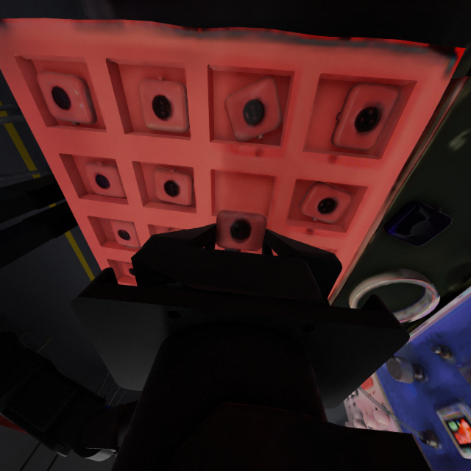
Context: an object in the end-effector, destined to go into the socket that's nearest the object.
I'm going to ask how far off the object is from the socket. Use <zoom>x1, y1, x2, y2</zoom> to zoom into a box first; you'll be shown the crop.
<zoom>170, 120, 310, 260</zoom>
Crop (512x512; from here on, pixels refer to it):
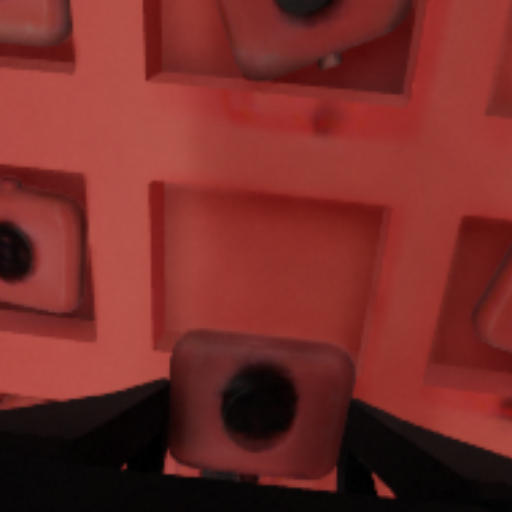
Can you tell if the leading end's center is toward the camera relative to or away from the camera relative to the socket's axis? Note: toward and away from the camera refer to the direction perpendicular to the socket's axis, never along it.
away
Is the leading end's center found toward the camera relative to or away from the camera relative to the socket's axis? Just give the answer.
away
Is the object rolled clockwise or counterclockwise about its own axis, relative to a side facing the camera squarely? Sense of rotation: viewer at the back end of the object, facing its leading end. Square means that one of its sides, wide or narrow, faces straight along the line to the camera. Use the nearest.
clockwise
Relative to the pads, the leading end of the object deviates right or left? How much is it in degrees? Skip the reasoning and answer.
0.0°
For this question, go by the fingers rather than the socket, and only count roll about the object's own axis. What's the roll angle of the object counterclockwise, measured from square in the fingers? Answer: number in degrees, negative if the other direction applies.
-0.3
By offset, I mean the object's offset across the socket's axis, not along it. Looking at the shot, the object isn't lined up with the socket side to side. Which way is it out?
Right
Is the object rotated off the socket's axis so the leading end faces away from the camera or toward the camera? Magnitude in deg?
4.2° away
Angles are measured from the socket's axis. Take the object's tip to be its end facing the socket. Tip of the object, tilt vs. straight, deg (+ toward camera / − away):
-4.2°
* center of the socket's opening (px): (262, 284)
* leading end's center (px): (258, 399)
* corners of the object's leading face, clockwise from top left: (174, 321), (358, 342), (332, 468), (168, 450)
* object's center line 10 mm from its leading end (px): (257, 421)
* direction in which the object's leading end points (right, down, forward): [0.05, -0.51, 0.86]
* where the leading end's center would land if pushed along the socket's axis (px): (273, 334)
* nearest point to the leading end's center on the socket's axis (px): (244, 343)
